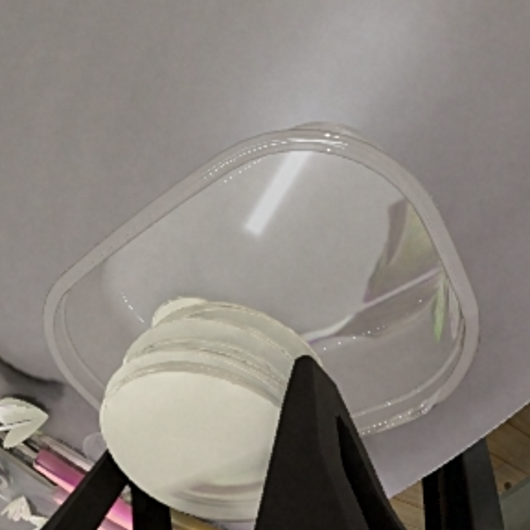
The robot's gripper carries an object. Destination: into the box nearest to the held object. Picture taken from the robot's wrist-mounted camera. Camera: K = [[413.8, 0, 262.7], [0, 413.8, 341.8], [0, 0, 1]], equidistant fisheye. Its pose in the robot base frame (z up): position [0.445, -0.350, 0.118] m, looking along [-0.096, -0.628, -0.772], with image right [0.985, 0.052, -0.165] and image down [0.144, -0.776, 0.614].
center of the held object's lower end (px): (228, 380)
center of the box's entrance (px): (234, 357)
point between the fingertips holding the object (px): (217, 408)
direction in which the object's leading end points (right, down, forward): [0.17, -0.53, 0.83]
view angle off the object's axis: 41 degrees
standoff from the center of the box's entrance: 9.2 mm
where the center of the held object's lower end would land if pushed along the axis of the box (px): (235, 359)
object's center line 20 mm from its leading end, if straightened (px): (211, 433)

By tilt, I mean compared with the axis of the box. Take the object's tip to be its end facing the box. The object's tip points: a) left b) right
b

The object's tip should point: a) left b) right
a

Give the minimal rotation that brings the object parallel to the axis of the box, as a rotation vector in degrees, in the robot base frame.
[6, 1, 0]

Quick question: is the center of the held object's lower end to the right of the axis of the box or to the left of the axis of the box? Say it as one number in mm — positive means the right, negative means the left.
0.7

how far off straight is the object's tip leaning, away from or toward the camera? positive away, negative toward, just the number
+5°

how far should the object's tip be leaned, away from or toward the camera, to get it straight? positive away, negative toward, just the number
-5°

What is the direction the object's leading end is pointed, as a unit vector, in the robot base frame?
[0.01, -0.10, -1.00]

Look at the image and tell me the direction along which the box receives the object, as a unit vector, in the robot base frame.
[0.00, 0.00, -1.00]
